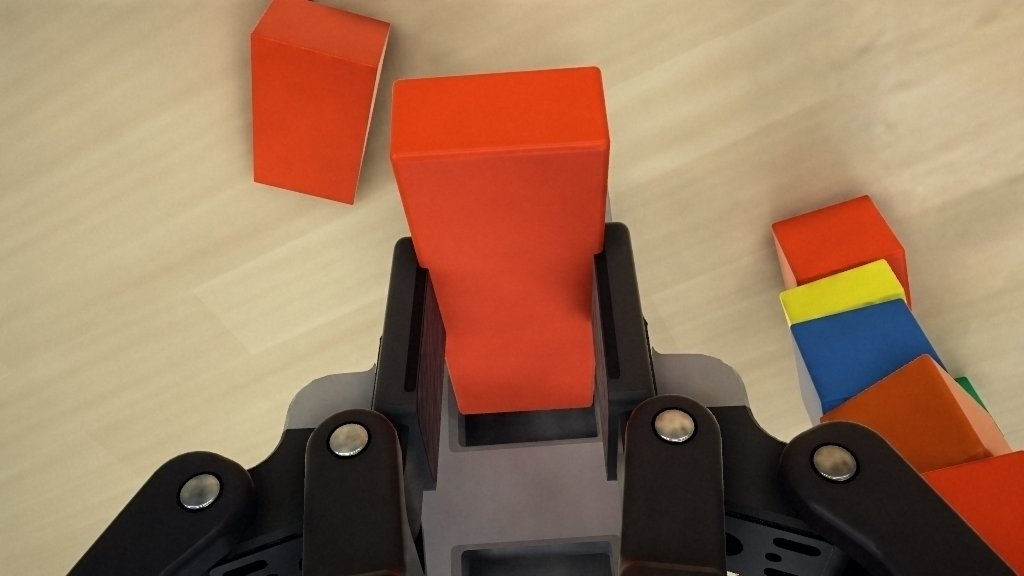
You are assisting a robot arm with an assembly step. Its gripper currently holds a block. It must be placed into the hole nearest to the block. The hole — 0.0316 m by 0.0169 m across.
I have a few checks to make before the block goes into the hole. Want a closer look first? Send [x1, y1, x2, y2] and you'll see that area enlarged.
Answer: [300, 90, 780, 570]
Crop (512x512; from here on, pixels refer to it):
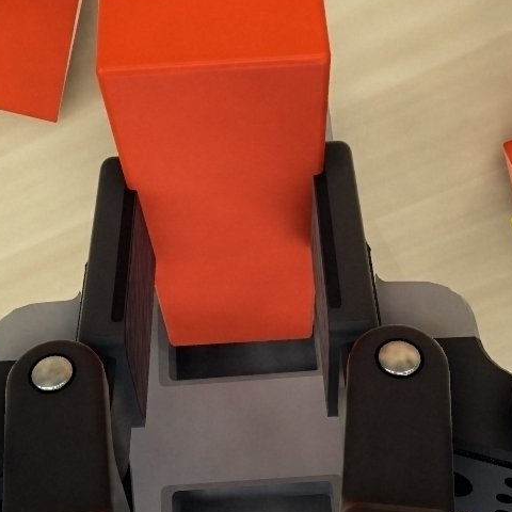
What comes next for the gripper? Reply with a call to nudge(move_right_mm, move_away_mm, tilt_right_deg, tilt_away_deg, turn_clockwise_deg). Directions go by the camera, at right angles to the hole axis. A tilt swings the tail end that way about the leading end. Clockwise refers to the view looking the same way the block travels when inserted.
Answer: nudge(-0.4, -4.1, -2, -3, 0)
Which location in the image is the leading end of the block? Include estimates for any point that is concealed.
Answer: x=239, y=311
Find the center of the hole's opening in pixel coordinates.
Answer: x=242, y=336
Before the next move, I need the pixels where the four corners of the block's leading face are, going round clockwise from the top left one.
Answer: x=169, y=284, x=306, y=276, x=312, y=339, x=170, y=347
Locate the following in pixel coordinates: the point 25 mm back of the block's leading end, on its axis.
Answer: x=234, y=255
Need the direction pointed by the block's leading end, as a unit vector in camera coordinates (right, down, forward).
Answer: [0.05, 0.51, 0.86]
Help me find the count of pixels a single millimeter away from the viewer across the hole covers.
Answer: 4.5
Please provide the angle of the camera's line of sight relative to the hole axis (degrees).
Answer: 19
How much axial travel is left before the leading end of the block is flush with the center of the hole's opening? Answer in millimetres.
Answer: 4 mm
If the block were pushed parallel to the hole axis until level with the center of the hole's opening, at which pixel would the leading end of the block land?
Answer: x=240, y=318
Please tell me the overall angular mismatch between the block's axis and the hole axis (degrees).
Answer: 4
